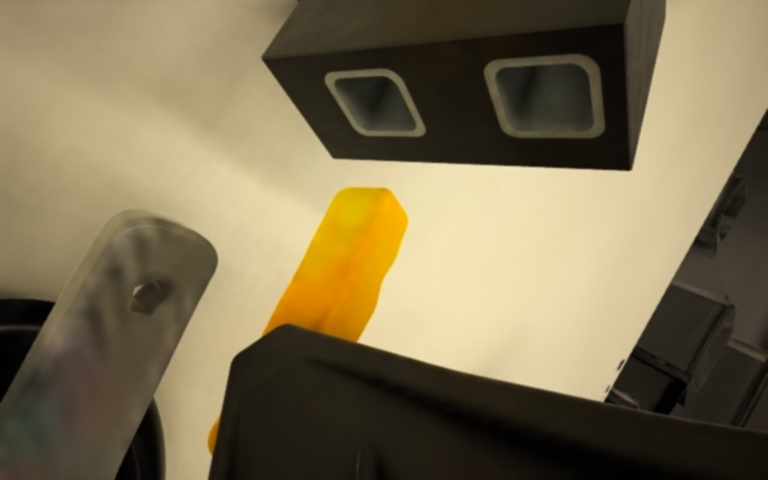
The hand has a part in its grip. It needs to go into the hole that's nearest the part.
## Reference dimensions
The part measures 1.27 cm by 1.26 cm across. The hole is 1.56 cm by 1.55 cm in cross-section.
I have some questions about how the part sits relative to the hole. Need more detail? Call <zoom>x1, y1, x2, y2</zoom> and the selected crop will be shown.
<zoom>200, 40, 560, 400</zoom>
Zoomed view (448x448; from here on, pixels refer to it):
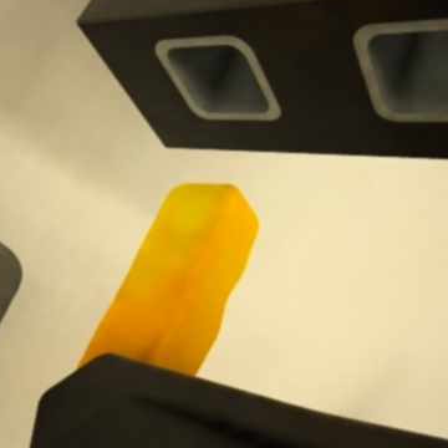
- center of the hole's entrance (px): (218, 81)
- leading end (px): (222, 197)
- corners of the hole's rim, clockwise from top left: (161, 48), (239, 43), (273, 113), (200, 113)
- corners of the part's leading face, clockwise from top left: (179, 175), (237, 177), (266, 218), (209, 214)
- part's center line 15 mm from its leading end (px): (184, 278)
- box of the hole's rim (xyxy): [161, 43, 273, 113]
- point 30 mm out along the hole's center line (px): (143, 225)
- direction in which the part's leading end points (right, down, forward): [0.38, -0.83, 0.41]
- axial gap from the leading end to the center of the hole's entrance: 20.1 mm
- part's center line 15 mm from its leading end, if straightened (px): (184, 278)
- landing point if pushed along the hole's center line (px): (266, 103)
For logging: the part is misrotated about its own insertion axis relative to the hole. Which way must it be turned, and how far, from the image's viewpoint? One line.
clockwise 3 degrees
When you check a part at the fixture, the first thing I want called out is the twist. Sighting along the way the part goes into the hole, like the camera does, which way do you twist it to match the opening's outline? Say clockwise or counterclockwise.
clockwise
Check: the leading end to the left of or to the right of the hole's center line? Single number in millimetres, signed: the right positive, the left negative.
+9.1
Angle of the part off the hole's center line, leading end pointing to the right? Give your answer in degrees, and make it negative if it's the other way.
0
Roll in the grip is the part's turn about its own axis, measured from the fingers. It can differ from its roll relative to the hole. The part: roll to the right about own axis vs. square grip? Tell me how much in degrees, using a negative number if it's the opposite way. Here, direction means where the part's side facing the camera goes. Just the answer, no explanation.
+9
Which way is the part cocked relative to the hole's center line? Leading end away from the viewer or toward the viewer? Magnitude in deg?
0°
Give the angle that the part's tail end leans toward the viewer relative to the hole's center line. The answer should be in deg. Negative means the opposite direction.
0
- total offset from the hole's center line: 9.1 mm
